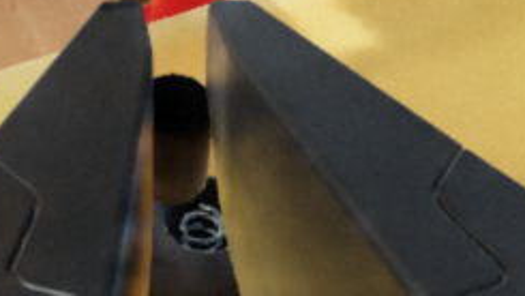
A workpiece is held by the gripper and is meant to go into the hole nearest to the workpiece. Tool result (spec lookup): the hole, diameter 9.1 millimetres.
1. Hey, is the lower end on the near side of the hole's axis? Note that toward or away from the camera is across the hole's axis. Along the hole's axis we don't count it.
yes

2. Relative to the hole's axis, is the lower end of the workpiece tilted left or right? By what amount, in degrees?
left, 1.2 degrees

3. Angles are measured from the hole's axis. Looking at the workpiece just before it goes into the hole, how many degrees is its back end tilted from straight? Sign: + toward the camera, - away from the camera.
+8.6°

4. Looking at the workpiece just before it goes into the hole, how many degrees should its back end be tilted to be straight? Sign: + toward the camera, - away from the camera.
-8.6°
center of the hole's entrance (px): [203, 214]
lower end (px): [170, 174]
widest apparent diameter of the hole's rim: 84 px
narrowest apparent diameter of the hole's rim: 67 px
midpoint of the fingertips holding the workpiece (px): [167, 51]
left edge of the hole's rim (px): [161, 210]

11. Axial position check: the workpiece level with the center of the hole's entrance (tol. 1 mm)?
no
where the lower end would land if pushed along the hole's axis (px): [168, 223]
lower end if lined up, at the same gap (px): [207, 165]
